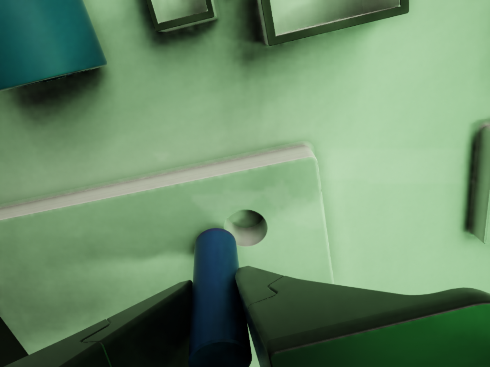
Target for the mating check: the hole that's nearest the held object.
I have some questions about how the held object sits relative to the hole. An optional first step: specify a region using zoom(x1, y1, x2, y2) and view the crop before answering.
zoom(50, 107, 310, 367)
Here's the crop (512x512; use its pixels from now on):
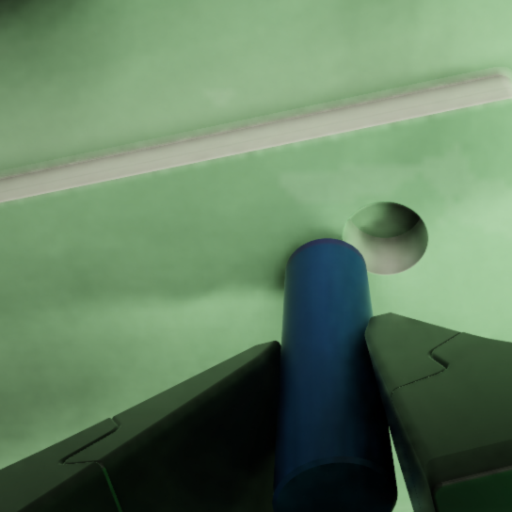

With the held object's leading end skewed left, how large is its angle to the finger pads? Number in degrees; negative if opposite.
0

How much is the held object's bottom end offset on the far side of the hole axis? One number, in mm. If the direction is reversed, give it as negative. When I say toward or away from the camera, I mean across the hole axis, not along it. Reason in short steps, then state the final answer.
Leading end at [326, 271], hole at [384, 239]
Gap along the axis ≈ 2.2 mm
Pushed straight in, it lands at [327, 264]
Its miss has a component of 28.8 px to the far side
Scale that way ≈ 4.19 px/mm
Offset = 28.8 / 4.19 = 6.9 mm
=> +6.9

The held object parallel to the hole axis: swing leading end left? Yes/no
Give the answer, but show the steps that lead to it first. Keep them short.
Leading end at [326, 271]
30 mm back along its center line: [330, 386]
If it were straight, that would be at [309, 385]
The difference has a component of 20.4 px right
At about 6.44 px/mm, that's 20.4 / 6.44 = 3.2 mm
Its tail end leans asin(3.2 / 30) = 6° that way, so its leading end points left
=> no

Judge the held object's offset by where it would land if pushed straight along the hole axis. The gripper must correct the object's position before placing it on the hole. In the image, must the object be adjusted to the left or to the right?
To the right

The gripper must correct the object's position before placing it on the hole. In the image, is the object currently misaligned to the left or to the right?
To the left

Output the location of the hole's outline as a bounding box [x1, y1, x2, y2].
[342, 202, 427, 274]

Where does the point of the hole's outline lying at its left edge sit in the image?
[342, 236]

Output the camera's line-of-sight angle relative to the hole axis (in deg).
33°
